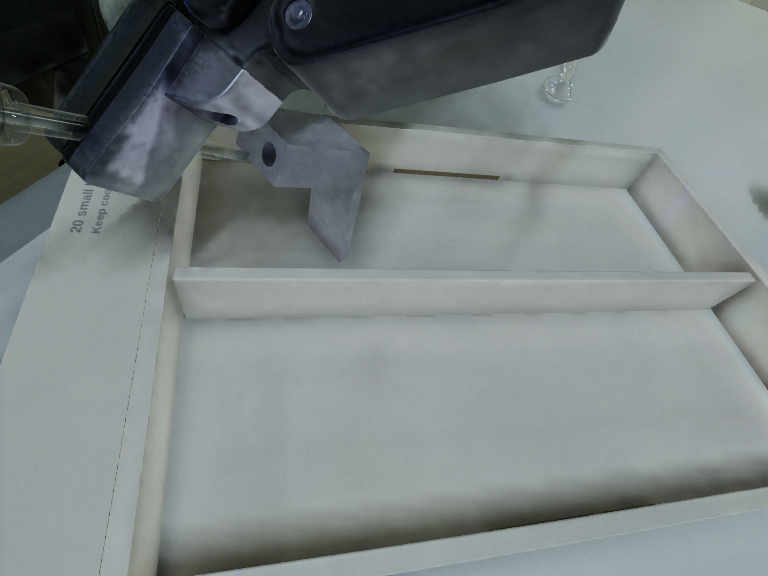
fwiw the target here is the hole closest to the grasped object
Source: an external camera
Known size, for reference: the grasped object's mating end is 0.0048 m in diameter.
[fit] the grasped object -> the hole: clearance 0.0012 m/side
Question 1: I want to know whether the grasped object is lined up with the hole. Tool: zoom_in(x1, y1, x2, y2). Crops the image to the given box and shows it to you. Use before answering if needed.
zoom_in(190, 110, 340, 260)
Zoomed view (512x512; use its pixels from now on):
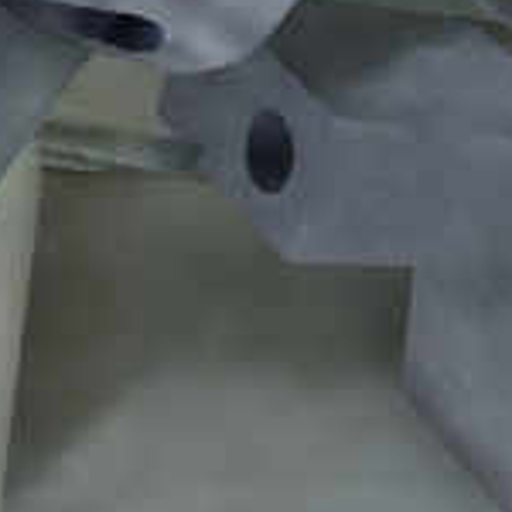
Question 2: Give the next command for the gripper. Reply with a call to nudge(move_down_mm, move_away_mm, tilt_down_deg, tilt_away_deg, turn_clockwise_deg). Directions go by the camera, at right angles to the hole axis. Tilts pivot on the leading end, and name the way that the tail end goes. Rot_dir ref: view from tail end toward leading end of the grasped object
nudge(-1.1, -4.7, 3, 20, 0)
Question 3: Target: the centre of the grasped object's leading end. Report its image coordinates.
(197, 158)
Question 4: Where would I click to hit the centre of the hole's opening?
(269, 151)
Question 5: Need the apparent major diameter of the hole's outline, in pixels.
85 px
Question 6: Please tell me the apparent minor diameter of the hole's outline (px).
47 px
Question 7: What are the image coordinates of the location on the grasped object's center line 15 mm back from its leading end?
(77, 138)
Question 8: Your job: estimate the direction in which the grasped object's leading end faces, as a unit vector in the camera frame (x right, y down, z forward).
[0.36, -0.16, 0.92]
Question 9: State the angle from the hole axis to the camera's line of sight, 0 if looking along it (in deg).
56°
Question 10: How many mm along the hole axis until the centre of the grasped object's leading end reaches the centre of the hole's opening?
4.2 mm
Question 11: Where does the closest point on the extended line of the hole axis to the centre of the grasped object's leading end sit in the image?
(227, 148)
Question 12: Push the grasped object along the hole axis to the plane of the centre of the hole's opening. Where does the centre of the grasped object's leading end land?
(238, 162)
